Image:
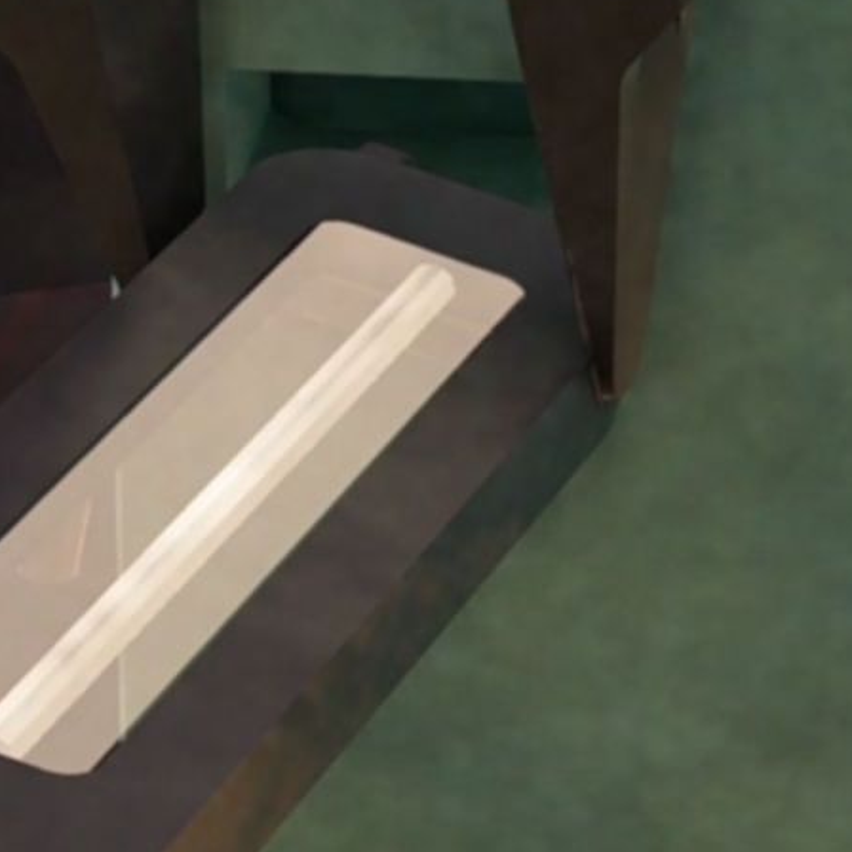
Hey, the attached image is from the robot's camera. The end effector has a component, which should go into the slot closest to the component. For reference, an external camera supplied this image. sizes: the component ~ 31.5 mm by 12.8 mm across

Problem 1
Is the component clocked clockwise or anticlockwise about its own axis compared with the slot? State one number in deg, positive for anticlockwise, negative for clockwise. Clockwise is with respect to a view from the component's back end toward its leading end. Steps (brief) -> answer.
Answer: Across its leading end, its midline runs from (356, 183) to (645, 281)
Matched to the slot, that would run from (353, 211) to (649, 253)
So it's rolled about 11° clockwise
Answer: -11
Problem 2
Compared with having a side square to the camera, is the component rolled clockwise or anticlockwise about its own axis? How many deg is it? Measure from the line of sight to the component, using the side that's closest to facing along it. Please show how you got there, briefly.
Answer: Across its leading end, its midline runs from (356, 183) to (645, 281)
Square to the camera, that would run from (385, 124) to (614, 339)
So it's rolled about 28° anticlockwise
Answer: 28° anticlockwise
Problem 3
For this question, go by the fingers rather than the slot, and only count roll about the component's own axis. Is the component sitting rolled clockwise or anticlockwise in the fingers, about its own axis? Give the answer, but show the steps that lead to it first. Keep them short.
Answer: Across its leading end, its midline runs from (356, 183) to (645, 281)
Square in the fingers, that would run from (354, 227) to (648, 237)
So it's rolled about 18° clockwise
Answer: clockwise
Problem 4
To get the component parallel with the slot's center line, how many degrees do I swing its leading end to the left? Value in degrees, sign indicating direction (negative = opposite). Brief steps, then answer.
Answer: Leading end at (500, 232)
50 mm back along its center line: (262, 484)
If it were straight, that would be at (427, 499)
The difference has a component of 162.8 px to the left
At about 14.23 px/mm, that's 162.8 / 14.23 = 11.4 mm
Its back end leans asin(11.4 / 50) = 13° that way, so its leading end points to the right
Answer: 13
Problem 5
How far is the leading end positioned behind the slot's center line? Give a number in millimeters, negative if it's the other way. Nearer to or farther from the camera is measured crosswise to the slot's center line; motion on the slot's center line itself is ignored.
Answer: 2.4
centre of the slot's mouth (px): (437, 163)
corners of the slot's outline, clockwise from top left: (226, 68), (650, 87), (647, 258), (227, 238)
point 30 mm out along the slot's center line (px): (392, 313)
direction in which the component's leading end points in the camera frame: [0.32, -0.37, 0.87]
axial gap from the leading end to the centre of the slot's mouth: 3.9 mm
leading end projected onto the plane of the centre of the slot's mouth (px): (505, 213)
